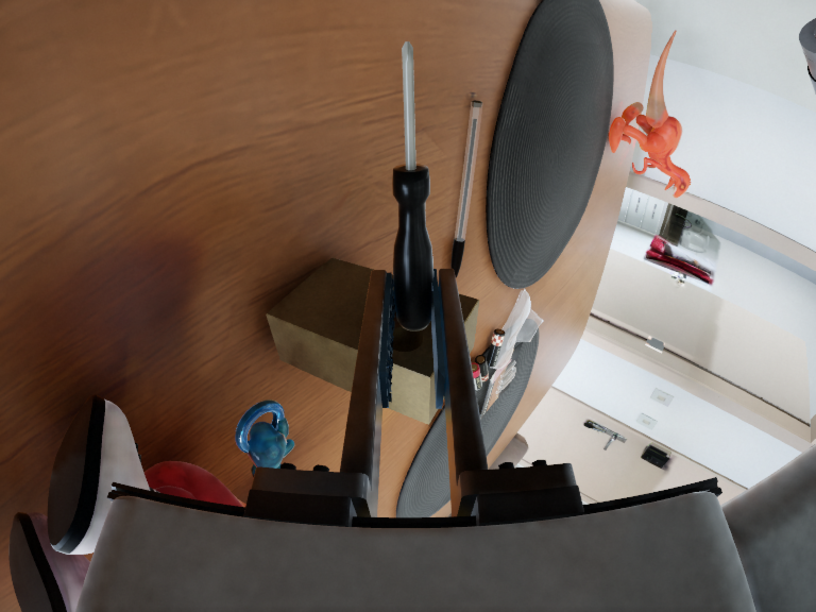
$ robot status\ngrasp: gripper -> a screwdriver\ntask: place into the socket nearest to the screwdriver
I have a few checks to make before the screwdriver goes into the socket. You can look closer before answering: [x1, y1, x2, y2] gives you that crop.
[310, 160, 540, 390]
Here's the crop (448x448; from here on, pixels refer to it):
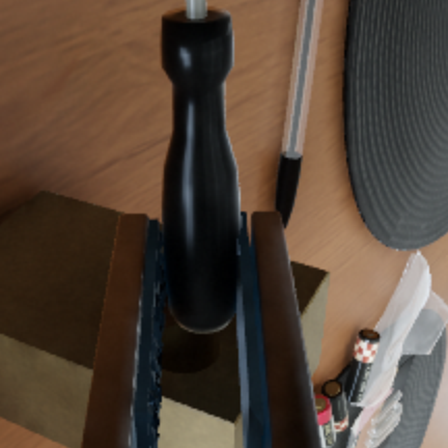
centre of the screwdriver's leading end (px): (203, 319)
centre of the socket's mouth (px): (185, 347)
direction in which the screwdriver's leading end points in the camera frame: [0.03, 0.81, 0.59]
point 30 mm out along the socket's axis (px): (181, 238)
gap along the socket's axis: 10.2 mm
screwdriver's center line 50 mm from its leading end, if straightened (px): (201, 106)
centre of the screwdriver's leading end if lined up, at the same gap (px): (183, 313)
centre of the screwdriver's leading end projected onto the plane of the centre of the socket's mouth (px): (204, 354)

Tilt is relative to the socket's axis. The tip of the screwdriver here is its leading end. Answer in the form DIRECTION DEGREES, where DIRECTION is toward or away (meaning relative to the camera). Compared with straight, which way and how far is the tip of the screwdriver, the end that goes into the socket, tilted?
toward 2.6

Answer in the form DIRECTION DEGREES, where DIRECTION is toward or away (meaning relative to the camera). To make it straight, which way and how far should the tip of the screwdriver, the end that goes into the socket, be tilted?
away 2.6

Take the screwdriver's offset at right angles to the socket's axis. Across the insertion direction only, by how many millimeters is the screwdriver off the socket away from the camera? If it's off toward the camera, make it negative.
-2.2 mm
